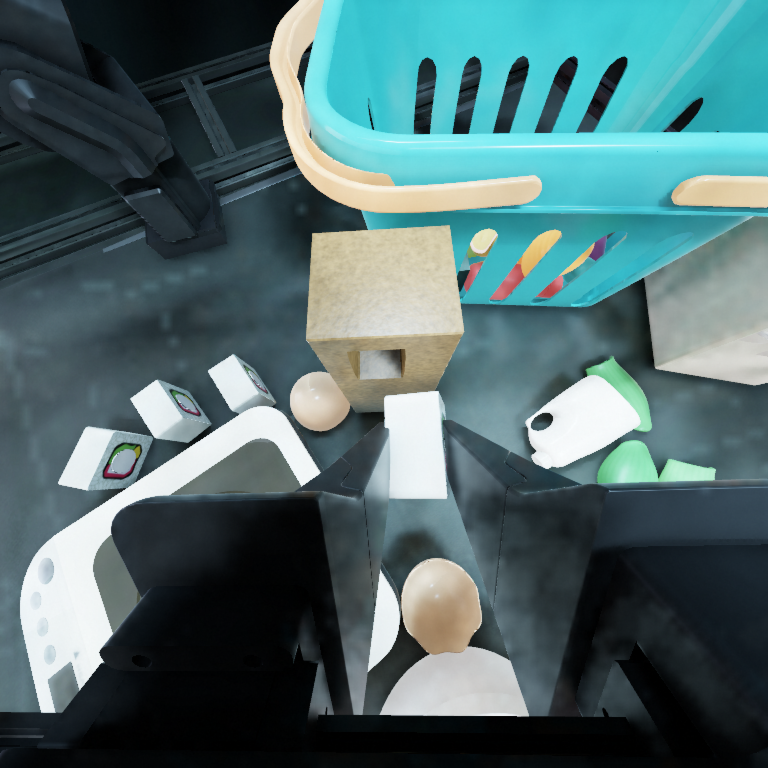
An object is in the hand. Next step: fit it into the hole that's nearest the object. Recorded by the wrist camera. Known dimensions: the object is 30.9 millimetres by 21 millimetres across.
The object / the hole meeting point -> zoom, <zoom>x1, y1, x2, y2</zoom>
<zoom>310, 290, 530, 510</zoom>
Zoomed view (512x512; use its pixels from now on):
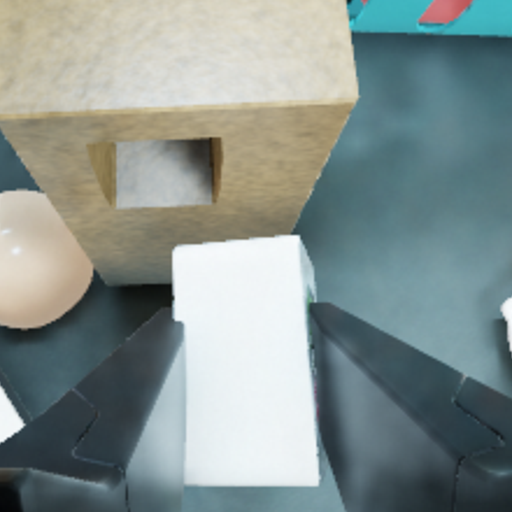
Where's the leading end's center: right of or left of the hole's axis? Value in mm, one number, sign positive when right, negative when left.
16
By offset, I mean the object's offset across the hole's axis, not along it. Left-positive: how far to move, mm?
16 mm
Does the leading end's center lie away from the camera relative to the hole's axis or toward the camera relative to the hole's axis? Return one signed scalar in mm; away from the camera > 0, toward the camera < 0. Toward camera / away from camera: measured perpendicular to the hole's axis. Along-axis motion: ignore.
3
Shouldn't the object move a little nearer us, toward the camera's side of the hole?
Yes
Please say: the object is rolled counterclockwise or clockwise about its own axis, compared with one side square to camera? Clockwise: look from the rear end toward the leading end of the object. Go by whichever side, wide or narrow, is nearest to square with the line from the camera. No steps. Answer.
counterclockwise
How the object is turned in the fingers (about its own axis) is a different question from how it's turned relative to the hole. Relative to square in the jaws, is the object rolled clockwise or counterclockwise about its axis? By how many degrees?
13 deg counterclockwise
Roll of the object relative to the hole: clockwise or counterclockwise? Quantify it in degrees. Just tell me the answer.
14 deg counterclockwise
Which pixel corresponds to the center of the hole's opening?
[159, 177]
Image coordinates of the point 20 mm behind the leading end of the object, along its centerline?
[257, 371]
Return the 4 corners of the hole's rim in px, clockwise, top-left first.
[82, 143], [224, 136], [218, 204], [109, 208]
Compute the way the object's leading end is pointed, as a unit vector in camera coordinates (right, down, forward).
[-0.03, -0.97, 0.26]
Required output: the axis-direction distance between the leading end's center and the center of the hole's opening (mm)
15
